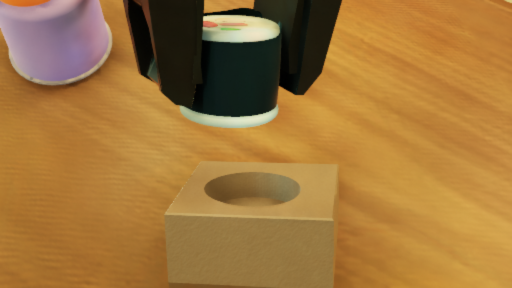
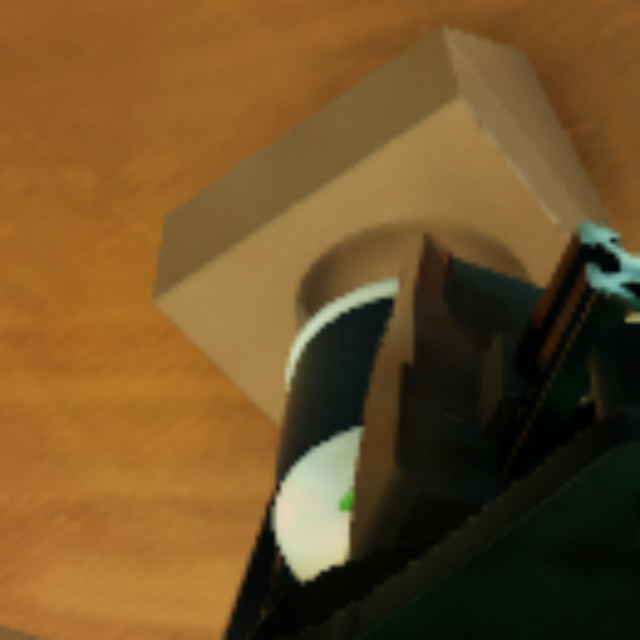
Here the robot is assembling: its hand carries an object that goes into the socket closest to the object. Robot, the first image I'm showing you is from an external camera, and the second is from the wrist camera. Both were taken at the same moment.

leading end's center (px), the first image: [229, 113]
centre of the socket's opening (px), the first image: [252, 188]
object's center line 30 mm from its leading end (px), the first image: [229, 22]
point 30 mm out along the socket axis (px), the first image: [250, 105]
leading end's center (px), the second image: [426, 378]
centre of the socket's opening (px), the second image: [416, 316]
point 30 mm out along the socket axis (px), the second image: [436, 449]
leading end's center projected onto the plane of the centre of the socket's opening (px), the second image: [407, 249]
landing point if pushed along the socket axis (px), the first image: [232, 198]
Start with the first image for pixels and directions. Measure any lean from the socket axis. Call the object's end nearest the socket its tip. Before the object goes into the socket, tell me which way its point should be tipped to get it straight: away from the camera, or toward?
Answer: Toward
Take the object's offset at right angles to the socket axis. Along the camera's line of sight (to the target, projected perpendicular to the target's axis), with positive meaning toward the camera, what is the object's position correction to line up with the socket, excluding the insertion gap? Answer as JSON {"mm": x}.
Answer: {"mm": -9.3}
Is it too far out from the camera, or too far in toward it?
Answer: Too far in toward the camera, 9.3 mm.
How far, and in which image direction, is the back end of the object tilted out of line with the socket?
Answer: 2° to the right
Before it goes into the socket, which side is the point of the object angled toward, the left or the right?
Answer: It's angled toward the left.
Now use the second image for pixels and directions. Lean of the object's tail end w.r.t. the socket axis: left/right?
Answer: left
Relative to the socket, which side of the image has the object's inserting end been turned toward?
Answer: Right
